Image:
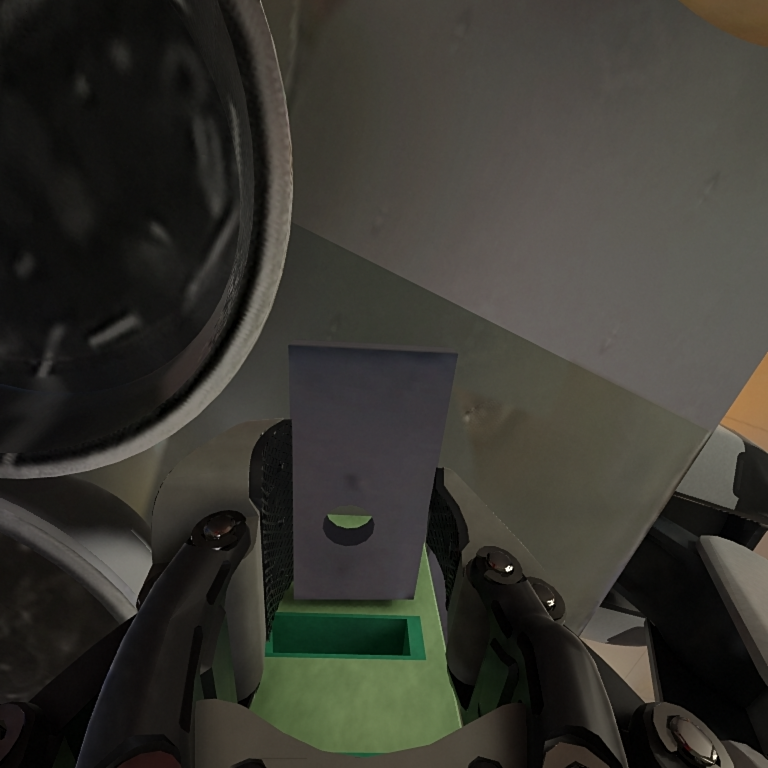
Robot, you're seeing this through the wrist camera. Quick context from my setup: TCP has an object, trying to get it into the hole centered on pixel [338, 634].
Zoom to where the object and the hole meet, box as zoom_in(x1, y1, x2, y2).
zoom_in(80, 290, 530, 740)
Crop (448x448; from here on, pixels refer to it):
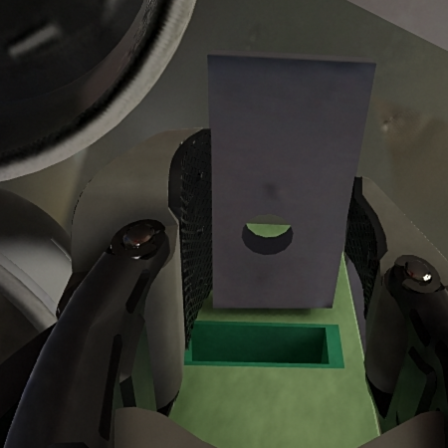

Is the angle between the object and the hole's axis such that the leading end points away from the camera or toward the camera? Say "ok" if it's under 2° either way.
away

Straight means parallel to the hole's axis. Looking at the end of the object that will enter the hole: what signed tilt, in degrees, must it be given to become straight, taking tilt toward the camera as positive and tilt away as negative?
4°

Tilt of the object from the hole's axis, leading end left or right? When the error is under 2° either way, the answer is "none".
none

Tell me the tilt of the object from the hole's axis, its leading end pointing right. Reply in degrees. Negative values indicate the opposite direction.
1

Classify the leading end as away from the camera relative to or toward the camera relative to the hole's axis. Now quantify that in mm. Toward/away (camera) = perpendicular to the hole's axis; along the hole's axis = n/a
14.4 mm away

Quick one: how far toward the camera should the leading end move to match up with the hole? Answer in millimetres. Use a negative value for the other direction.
14.4

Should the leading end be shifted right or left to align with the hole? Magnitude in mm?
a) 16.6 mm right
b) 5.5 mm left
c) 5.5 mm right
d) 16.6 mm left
b

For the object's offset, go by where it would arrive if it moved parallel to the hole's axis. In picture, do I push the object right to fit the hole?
No

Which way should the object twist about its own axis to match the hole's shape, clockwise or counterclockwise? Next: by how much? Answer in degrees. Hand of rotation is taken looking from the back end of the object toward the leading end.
1° clockwise

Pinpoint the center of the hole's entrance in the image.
(257, 343)

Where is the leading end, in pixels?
(273, 297)

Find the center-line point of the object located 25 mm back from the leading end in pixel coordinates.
(275, 251)

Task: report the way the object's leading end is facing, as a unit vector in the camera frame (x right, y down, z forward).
[-0.06, 0.94, 0.33]

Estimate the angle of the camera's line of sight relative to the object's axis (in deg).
38

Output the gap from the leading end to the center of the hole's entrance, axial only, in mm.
5.7

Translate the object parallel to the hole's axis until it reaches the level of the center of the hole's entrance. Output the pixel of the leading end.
(273, 308)

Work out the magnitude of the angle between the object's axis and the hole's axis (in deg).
4
